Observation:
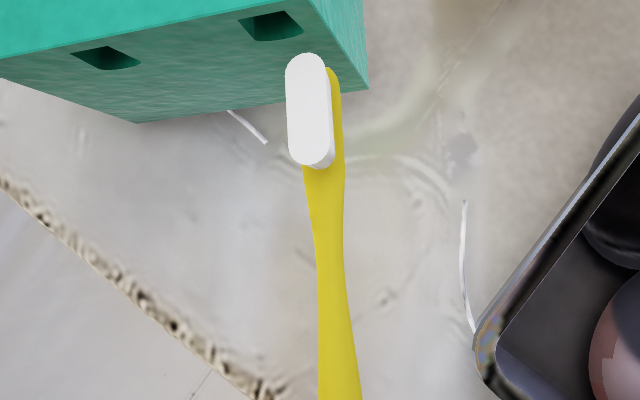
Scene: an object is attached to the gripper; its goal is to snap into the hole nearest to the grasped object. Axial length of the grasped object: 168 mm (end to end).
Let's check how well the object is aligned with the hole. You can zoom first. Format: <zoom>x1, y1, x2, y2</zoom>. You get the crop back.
<zoom>150, 0, 470, 320</zoom>
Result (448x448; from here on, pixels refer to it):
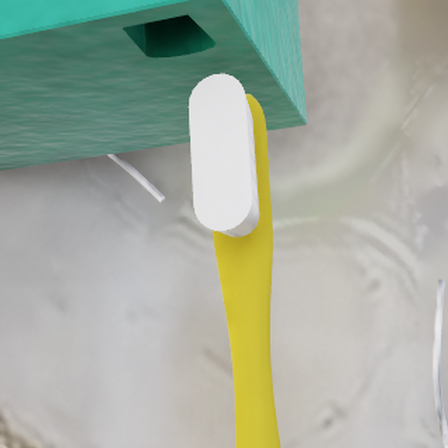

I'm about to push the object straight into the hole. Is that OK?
No. Tilt the object's back end 7.0° farther from the camera, pivoting on its leading end. Move the object 10 mm left and 3 mm closer to the camera. Then push it straight in.

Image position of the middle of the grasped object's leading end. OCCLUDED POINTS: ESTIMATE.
(226, 86)

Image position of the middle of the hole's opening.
(171, 39)

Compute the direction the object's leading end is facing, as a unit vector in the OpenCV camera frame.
[-0.06, -0.98, 0.21]

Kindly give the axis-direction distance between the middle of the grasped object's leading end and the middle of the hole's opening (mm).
9 mm

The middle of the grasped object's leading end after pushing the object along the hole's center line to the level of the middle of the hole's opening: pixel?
(223, 43)

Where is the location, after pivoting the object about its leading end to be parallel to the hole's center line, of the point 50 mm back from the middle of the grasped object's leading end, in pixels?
(243, 349)

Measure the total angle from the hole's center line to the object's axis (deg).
7.0°
